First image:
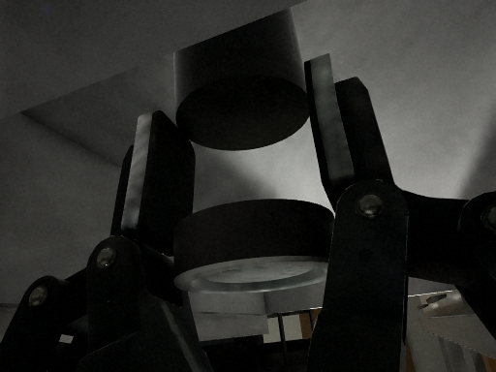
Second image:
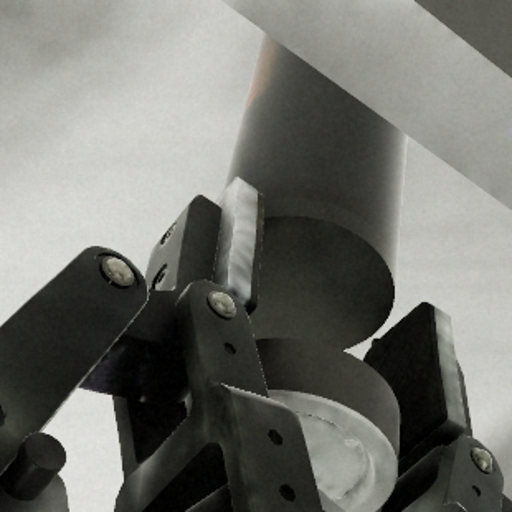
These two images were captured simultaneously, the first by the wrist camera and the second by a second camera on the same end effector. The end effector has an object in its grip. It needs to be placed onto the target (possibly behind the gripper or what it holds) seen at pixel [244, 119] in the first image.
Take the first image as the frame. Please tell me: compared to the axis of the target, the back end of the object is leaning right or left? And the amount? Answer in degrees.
1 deg left
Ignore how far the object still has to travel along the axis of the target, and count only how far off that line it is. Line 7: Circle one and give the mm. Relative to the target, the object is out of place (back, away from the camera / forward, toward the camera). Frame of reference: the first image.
Forward, toward the camera, 3.3 mm
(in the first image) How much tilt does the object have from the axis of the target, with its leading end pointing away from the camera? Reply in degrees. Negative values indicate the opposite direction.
2
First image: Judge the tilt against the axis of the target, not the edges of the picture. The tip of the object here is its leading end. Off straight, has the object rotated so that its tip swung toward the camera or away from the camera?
Away from the camera
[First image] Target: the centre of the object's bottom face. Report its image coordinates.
[254, 229]
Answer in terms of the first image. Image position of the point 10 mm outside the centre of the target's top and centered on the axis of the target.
[247, 148]
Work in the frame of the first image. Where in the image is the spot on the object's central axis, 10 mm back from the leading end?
[258, 268]
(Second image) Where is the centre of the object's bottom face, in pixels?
[290, 414]
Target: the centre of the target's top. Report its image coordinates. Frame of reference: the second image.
[298, 290]
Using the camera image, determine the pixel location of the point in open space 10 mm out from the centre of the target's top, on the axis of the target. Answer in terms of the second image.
[293, 325]
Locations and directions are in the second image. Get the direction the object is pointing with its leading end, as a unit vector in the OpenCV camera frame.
[0.09, -0.75, 0.66]
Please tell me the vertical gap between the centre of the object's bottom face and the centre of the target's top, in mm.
35.1
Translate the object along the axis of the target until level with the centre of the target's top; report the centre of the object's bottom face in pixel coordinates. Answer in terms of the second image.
[309, 283]
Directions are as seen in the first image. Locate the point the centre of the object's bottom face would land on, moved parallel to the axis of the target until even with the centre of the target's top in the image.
[241, 113]
